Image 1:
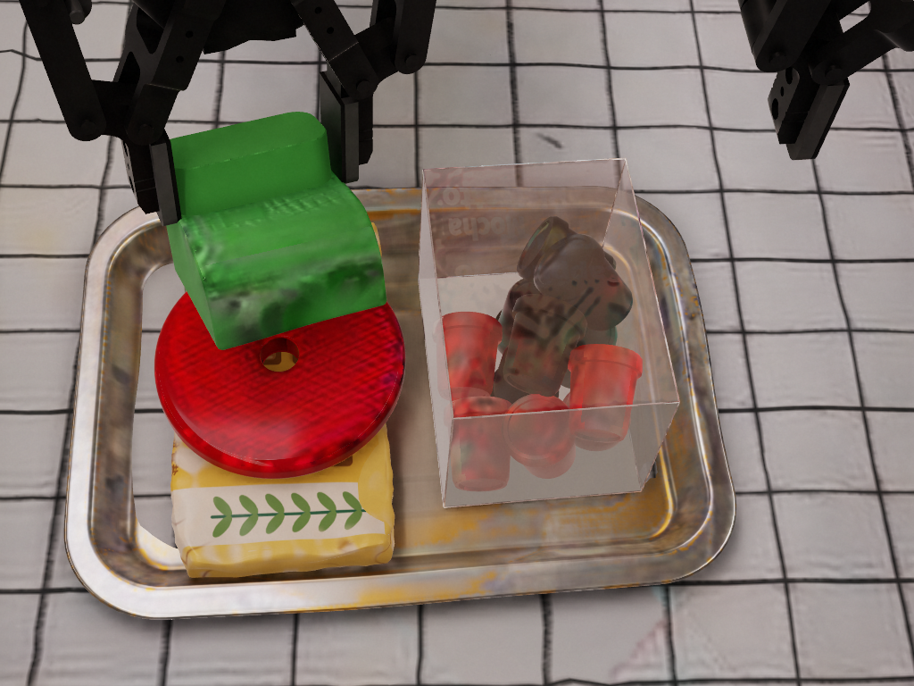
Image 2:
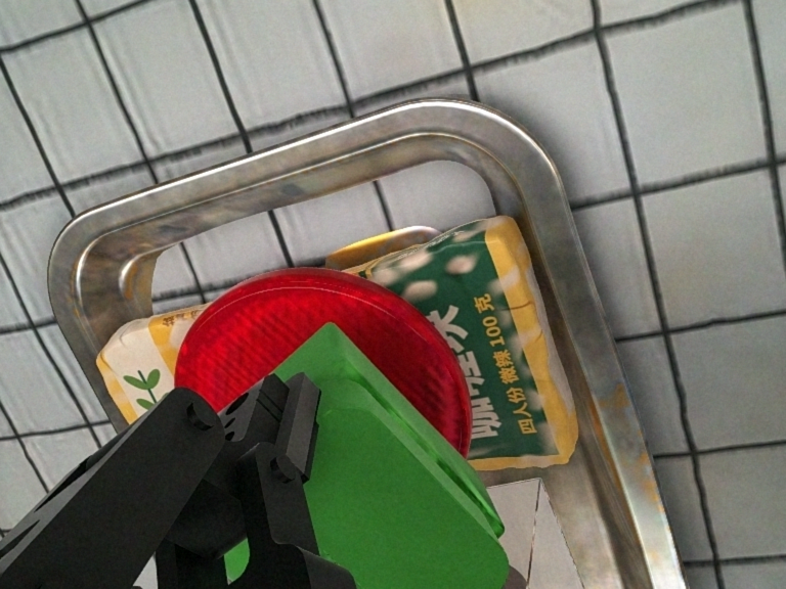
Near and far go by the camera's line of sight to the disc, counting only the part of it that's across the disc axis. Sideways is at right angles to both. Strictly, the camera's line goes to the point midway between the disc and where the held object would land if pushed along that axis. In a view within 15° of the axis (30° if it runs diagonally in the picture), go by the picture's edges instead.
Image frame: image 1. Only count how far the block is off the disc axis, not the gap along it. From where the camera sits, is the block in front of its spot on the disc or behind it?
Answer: behind
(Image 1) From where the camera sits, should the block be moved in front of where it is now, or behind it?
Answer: in front
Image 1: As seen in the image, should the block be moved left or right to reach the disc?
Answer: Left
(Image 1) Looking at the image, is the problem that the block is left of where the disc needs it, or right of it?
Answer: It's right of it.
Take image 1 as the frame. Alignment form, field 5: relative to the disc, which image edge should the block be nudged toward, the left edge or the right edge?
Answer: Left edge
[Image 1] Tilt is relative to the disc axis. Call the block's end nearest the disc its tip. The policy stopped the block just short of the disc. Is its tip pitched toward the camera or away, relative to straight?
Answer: Its tip is pitched toward the camera.
